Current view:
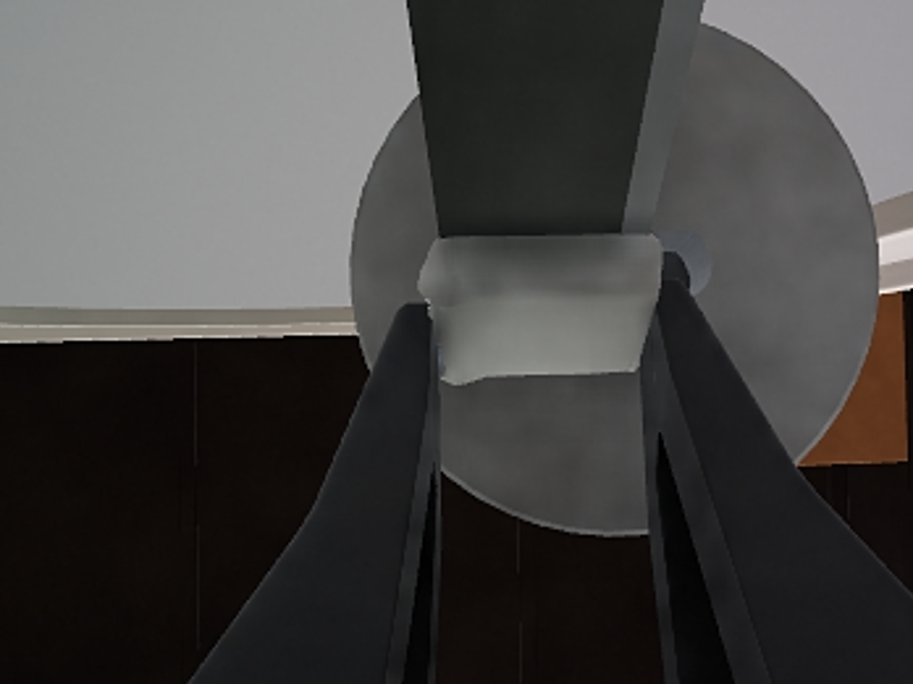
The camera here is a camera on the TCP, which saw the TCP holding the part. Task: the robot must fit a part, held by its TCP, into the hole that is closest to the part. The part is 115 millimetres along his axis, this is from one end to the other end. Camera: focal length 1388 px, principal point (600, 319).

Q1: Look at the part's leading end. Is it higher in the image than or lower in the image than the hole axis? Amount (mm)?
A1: Lower, 12.1 mm

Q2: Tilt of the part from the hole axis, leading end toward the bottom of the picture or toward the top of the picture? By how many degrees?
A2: Down, 16.5 degrees

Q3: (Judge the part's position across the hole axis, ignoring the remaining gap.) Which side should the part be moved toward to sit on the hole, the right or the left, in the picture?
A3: right

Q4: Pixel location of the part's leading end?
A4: (541, 356)

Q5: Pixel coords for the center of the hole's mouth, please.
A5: (616, 269)

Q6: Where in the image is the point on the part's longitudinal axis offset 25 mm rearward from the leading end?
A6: (546, 274)

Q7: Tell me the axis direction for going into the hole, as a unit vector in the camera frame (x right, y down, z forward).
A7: [-0.03, 0.04, 1.00]

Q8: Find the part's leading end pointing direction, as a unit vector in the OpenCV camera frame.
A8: [-0.06, 0.32, 0.94]

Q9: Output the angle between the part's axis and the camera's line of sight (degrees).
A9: 17.4 degrees

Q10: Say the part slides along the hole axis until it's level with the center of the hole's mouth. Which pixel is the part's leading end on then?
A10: (545, 360)

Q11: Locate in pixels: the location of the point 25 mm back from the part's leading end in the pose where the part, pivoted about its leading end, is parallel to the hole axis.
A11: (537, 352)
